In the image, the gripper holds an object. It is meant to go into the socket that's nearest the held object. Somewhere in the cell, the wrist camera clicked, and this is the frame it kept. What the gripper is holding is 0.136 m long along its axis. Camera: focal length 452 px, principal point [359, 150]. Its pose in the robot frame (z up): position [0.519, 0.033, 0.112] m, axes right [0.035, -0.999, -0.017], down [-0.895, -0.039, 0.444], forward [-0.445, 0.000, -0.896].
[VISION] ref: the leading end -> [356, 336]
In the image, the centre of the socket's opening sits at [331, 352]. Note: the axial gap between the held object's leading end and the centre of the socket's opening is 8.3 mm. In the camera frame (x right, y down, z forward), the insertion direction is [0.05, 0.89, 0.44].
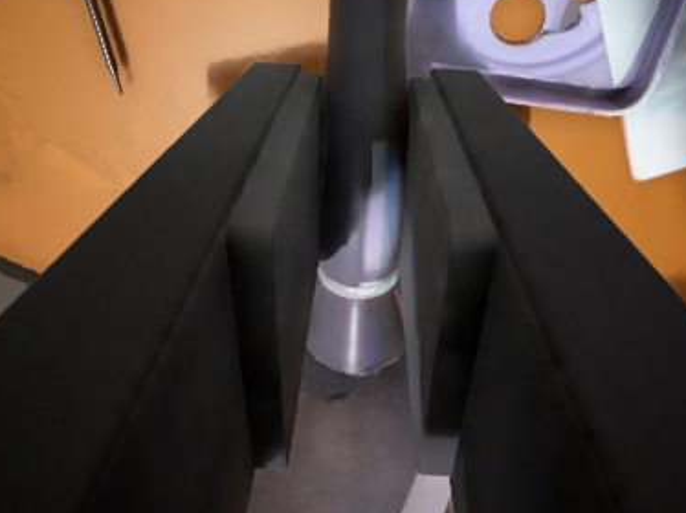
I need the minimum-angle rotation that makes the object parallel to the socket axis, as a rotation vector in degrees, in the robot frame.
[0, 0, 5]
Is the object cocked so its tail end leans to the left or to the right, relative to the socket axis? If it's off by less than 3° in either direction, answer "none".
Right
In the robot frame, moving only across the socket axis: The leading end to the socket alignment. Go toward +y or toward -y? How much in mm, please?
5.2 mm +y
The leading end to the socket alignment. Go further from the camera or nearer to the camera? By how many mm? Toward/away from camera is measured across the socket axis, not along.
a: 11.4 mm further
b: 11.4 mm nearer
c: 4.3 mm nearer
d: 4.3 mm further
d
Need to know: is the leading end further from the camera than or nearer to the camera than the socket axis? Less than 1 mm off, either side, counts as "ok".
Nearer
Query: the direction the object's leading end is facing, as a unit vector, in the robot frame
[-1.00, 0.00, 0.00]
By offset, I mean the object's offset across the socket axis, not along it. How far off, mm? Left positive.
-4.7 mm
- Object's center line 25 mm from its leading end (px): [360, 216]
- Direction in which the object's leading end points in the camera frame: [-0.03, 0.90, 0.44]
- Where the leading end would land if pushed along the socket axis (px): [358, 368]
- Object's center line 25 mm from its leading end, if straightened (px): [346, 217]
